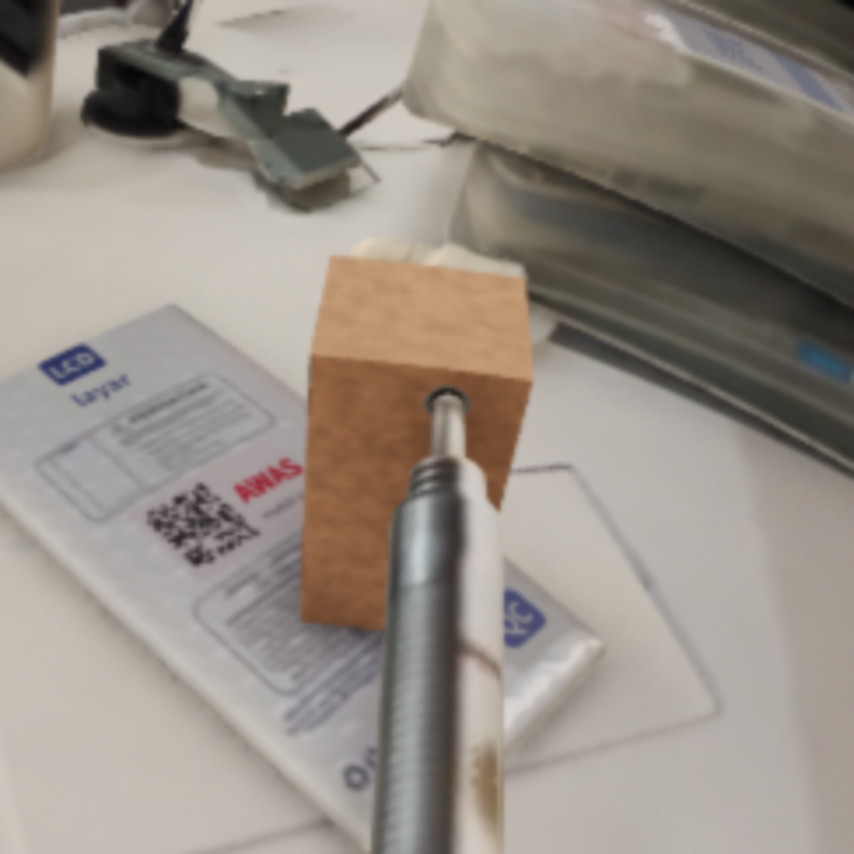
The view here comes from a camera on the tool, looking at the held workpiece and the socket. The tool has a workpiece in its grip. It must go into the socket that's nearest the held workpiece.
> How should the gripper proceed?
Tilt the workpiece's rear end 6° to the near side, pivoting on its leading end. Move the workpiece 3.3 mm to the far side. Then slide it straight in.
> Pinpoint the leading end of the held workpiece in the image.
(448, 405)
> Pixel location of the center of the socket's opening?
(447, 404)
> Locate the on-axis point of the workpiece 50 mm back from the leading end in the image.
(442, 658)
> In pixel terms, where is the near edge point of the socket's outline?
(447, 388)
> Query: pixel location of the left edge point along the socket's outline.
(427, 403)
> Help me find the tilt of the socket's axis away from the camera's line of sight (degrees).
38°
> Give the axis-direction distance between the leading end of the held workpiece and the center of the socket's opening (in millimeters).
4.6 mm
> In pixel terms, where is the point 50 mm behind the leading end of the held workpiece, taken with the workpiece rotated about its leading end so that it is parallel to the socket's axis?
(441, 636)
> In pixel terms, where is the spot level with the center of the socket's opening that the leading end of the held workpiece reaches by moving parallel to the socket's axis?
(448, 389)
